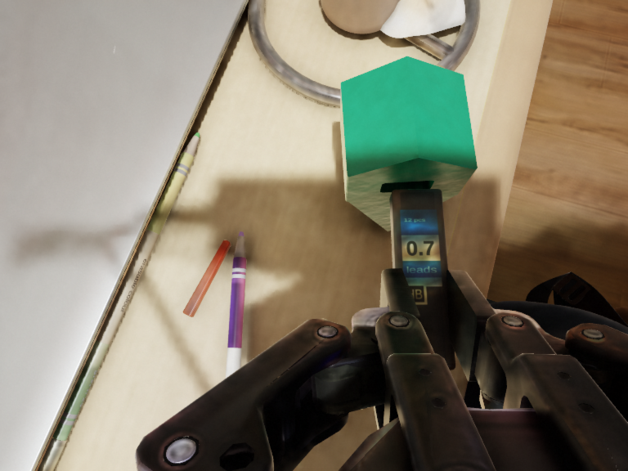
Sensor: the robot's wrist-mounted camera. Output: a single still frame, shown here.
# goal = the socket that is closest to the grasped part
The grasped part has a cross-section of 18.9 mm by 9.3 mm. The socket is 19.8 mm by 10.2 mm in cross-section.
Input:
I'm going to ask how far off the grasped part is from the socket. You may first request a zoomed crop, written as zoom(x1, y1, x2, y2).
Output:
zoom(280, 130, 500, 350)
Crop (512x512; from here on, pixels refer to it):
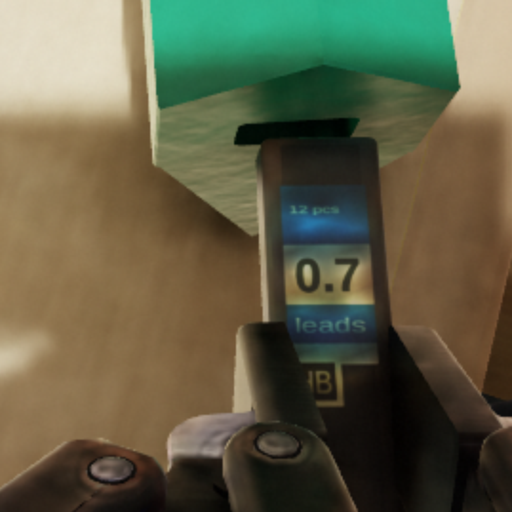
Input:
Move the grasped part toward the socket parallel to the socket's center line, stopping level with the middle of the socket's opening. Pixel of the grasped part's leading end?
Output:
(313, 131)
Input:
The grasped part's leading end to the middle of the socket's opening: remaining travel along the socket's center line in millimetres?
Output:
2.5 mm
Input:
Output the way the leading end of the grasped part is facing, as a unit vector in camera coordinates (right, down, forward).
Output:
[0.00, -0.96, 0.27]
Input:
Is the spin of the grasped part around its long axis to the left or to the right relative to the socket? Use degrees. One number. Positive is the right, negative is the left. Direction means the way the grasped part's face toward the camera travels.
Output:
0
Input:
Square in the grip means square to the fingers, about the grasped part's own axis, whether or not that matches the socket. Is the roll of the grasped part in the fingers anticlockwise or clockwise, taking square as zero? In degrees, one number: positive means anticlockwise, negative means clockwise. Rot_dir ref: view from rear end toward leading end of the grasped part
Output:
0
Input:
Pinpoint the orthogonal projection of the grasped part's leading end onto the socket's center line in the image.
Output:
(296, 146)
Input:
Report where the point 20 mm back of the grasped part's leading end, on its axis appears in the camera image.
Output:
(322, 262)
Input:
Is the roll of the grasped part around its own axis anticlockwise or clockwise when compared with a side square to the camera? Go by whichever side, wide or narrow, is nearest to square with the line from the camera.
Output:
clockwise
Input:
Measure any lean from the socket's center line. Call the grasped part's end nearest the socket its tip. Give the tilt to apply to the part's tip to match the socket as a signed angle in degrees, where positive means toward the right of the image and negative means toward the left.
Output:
-2°
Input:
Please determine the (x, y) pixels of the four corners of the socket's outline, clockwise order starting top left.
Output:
(238, 124), (361, 116), (349, 139), (232, 146)
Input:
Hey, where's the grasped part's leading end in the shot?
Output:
(315, 145)
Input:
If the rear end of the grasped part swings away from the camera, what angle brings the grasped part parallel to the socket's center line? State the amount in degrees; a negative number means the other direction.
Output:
1
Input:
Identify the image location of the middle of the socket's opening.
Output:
(295, 132)
